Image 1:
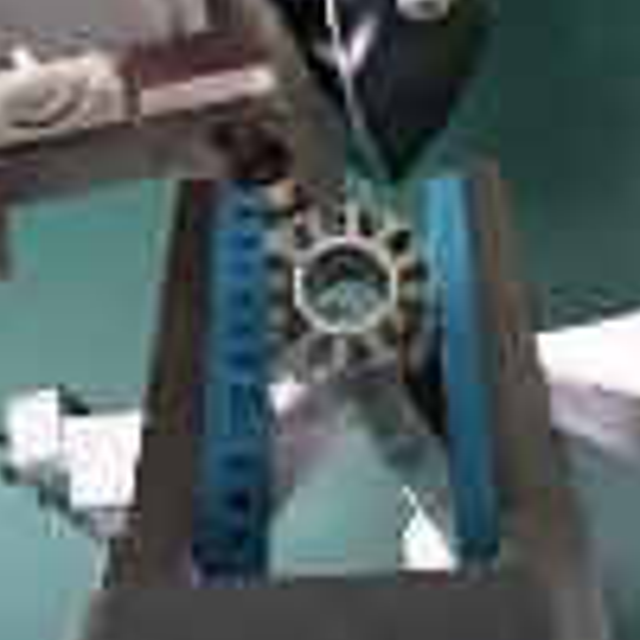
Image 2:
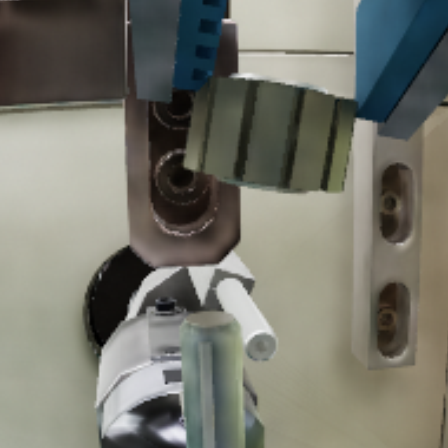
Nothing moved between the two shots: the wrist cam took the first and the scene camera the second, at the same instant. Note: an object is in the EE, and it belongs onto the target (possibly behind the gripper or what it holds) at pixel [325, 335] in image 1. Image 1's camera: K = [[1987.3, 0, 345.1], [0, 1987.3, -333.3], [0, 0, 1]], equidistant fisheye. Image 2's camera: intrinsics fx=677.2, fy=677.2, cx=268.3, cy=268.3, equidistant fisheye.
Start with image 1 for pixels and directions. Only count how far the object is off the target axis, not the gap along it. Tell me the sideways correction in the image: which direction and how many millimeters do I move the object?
Left, 6.1 mm
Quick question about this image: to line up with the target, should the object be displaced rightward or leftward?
It should be displaced leftward.
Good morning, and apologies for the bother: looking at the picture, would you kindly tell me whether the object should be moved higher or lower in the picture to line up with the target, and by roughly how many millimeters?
Higher, by 4.0 mm
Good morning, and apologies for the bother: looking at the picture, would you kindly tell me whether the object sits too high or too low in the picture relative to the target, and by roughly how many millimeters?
Too low, by 4.0 mm
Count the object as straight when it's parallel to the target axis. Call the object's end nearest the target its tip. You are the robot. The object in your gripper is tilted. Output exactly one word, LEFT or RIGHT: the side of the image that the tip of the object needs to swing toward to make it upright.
RIGHT
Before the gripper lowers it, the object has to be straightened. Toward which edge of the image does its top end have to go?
Left
